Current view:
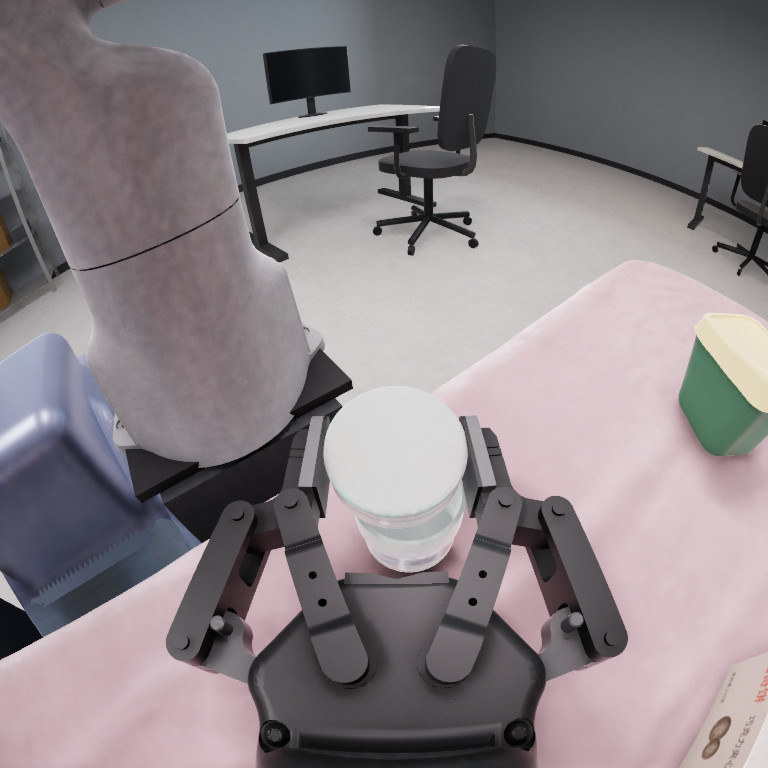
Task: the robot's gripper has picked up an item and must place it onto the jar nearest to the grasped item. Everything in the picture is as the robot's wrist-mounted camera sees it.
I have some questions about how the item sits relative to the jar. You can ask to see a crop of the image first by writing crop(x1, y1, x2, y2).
crop(240, 370, 480, 610)
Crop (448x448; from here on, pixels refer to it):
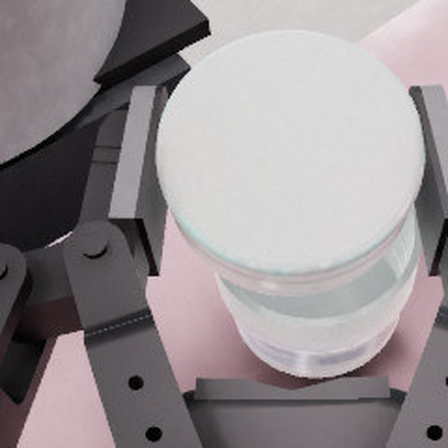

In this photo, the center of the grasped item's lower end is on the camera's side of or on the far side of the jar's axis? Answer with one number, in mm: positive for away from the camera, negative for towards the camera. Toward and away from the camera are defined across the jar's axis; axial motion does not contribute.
6.4

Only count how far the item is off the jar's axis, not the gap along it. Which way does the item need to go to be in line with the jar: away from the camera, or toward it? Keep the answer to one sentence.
It needs to go toward the camera.

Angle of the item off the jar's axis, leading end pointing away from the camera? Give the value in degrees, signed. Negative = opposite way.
12

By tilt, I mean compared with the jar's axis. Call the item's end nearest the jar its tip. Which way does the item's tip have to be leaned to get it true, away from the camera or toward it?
Toward

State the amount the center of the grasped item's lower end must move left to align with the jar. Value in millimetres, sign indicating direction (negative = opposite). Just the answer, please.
-5.2

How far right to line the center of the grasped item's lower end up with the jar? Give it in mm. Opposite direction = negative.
5.2
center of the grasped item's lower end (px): (290, 177)
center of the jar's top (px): (314, 226)
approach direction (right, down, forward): [0.06, 0.72, 0.70]
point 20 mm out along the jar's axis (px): (313, 179)
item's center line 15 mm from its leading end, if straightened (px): (287, 137)
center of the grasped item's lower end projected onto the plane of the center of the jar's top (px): (292, 204)
